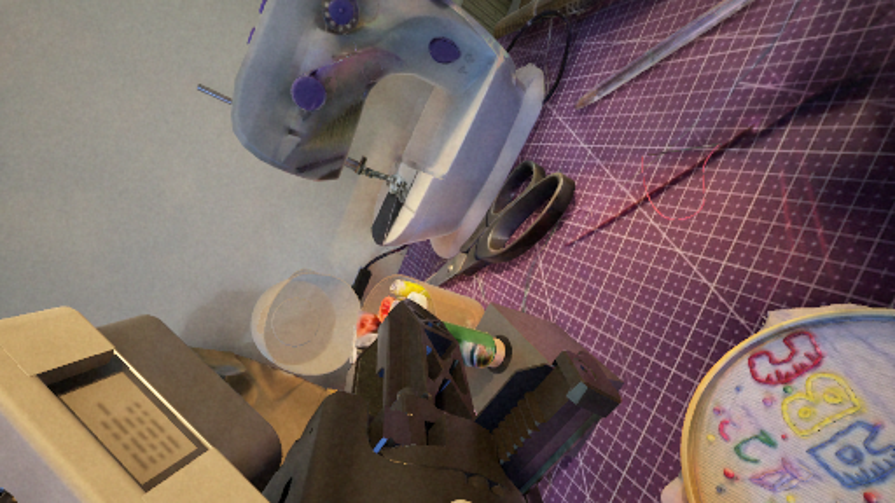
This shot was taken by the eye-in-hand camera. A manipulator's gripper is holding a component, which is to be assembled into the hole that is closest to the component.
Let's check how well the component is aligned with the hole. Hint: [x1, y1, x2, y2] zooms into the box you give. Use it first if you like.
[390, 260, 570, 440]
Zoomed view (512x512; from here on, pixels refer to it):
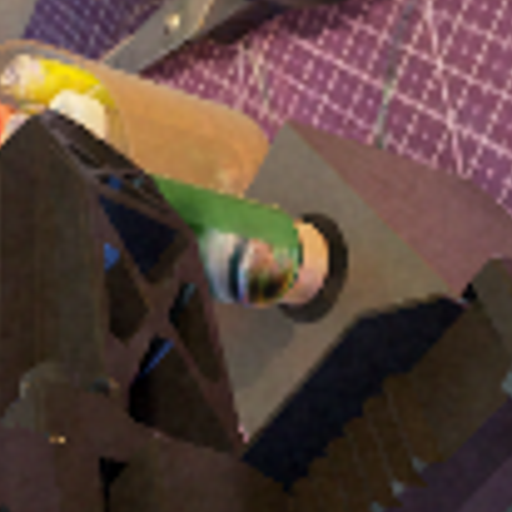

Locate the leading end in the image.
(300, 264)

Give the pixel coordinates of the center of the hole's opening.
(308, 267)

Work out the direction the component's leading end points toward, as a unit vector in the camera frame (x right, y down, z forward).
[0.81, 0.30, 0.51]

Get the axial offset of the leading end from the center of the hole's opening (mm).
0.4

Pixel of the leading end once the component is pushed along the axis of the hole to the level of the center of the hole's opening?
(301, 264)

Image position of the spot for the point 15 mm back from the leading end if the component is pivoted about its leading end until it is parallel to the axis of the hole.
(230, 247)

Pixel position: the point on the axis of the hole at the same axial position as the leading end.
(307, 267)

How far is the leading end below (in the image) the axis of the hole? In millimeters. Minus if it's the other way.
-0.2

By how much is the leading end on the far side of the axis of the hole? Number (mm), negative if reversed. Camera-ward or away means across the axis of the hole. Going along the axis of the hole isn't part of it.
1.8

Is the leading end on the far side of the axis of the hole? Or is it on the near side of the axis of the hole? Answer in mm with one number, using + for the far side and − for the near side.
1.8
